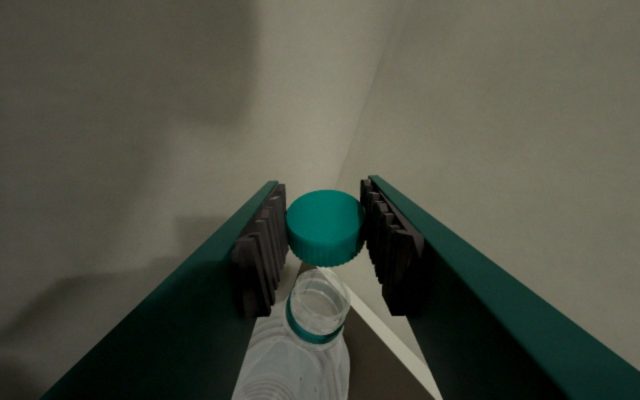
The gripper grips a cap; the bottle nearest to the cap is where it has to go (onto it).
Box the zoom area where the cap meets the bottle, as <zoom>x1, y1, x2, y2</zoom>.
<zoom>220, 170, 400, 350</zoom>
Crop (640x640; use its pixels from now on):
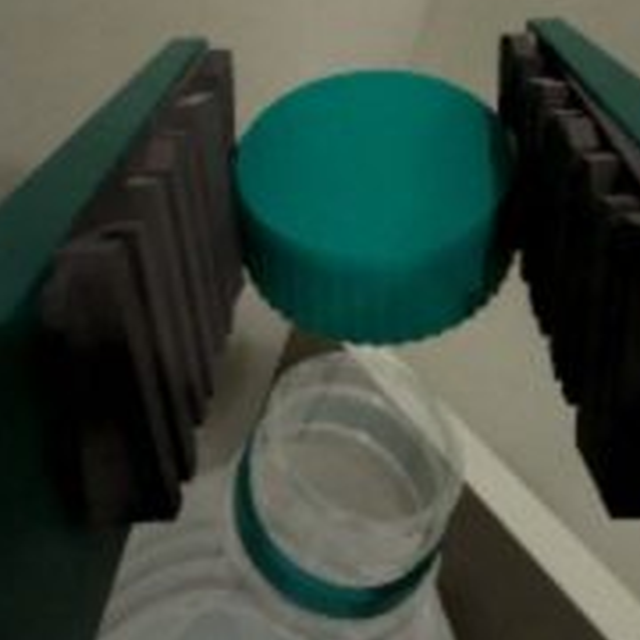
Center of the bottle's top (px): x=368, y=428
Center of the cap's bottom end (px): x=377, y=225
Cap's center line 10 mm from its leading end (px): x=374, y=162
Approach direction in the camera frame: [-0.29, 0.88, 0.38]
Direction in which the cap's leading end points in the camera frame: [0.06, 0.79, 0.61]
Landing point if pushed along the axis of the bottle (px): x=309, y=407
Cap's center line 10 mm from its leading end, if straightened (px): x=405, y=152
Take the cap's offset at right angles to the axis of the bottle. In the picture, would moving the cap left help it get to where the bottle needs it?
No
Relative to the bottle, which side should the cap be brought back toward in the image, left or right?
Right
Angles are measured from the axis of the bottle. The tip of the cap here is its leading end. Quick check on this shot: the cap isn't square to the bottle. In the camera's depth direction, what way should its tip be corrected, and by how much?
Toward the camera, 20.1°
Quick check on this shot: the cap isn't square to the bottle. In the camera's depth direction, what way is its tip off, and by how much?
Away from the camera, 20.1°
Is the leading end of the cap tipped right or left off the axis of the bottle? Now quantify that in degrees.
14.6° right
